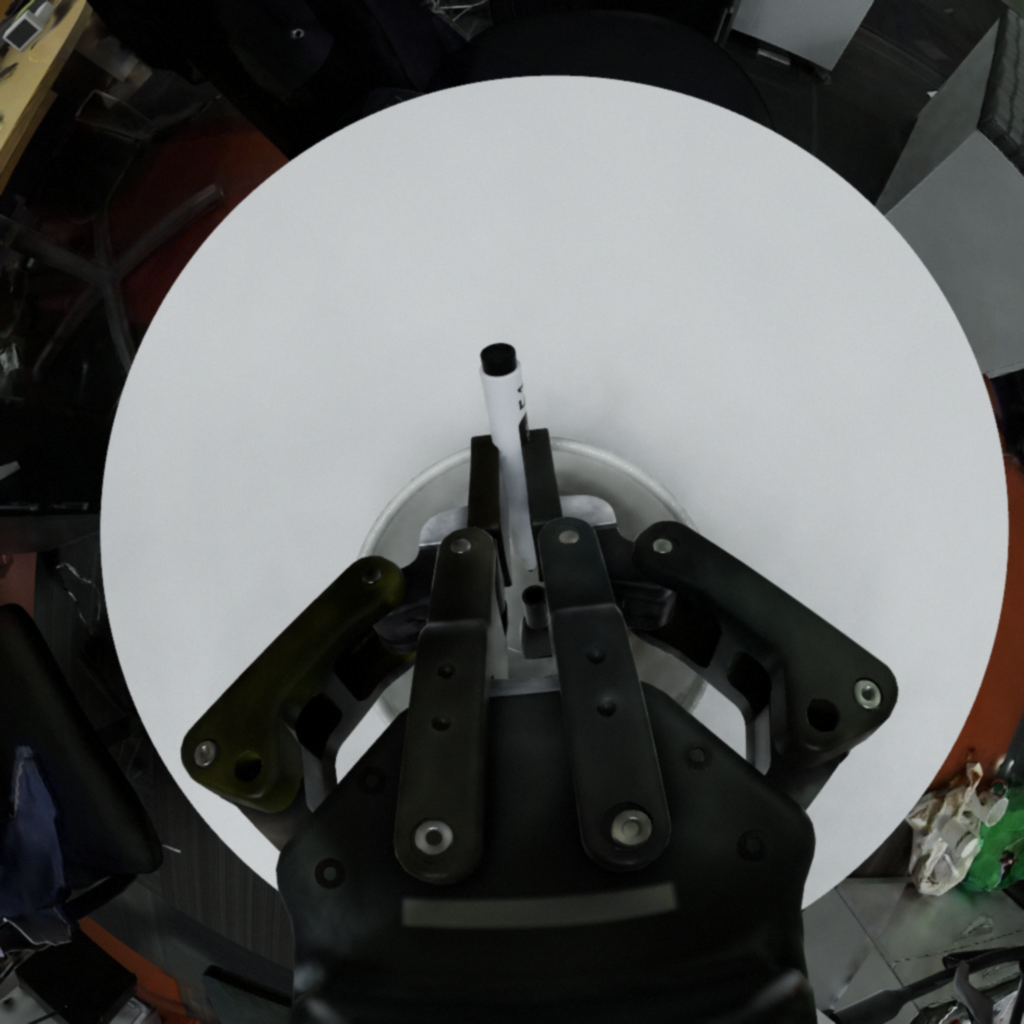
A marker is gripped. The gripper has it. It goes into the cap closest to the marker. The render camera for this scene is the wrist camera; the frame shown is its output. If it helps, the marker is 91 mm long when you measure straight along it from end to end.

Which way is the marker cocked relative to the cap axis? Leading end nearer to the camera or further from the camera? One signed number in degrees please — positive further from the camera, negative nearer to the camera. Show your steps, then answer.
Leading end at (530, 571)
50 mm back along its center line: (516, 475)
If it were straight, that would be at (514, 468)
The difference has a component of 7.4 px nearer to the camera
At about 2.34 px/mm, that's 7.4 / 2.34 = 3.2 mm
Its rear end leans asin(3.2 / 50) = 4° that way, so its leading end points further from the camera
=> +4
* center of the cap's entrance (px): (534, 595)
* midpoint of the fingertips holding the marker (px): (514, 460)
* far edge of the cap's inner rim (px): (533, 587)
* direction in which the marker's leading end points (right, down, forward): [0.11, 0.64, 0.76]
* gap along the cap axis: 18.0 mm
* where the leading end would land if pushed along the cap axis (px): (535, 599)
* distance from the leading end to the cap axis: 1.7 mm
